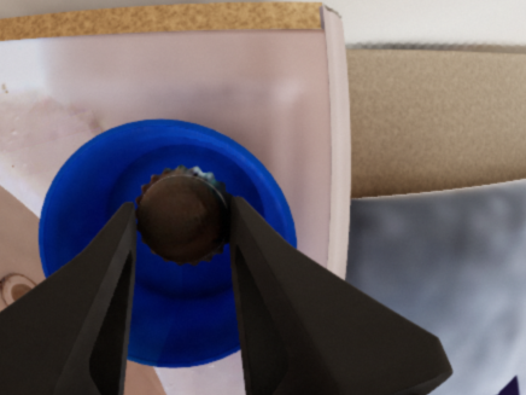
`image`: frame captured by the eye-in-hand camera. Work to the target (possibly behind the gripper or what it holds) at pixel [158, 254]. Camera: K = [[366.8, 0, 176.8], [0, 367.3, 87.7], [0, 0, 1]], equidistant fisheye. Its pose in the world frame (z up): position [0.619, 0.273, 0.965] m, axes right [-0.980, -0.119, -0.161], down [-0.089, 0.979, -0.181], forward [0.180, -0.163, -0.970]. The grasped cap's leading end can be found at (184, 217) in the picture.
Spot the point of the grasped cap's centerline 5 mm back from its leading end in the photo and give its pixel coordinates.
(181, 220)

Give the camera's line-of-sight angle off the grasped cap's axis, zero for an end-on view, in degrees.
17 deg

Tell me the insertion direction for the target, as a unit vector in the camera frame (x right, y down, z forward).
[0.16, 0.18, 0.97]

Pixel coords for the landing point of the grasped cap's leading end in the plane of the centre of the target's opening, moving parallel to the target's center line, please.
(188, 213)

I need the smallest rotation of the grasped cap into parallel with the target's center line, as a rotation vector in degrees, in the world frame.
[4, -1, 0]

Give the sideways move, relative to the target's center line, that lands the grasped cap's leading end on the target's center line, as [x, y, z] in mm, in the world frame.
[8.5, 16.4, 0.0]

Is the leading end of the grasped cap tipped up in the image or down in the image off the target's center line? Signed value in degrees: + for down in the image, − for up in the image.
-4

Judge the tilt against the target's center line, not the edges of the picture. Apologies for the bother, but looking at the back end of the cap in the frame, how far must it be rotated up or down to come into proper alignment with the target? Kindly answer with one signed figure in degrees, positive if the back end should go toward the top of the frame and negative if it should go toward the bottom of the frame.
+4°

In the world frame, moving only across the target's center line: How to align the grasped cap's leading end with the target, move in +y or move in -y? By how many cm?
+y, 1.6 cm

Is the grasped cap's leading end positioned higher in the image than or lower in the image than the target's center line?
higher

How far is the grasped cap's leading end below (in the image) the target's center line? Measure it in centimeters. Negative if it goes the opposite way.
-1.5
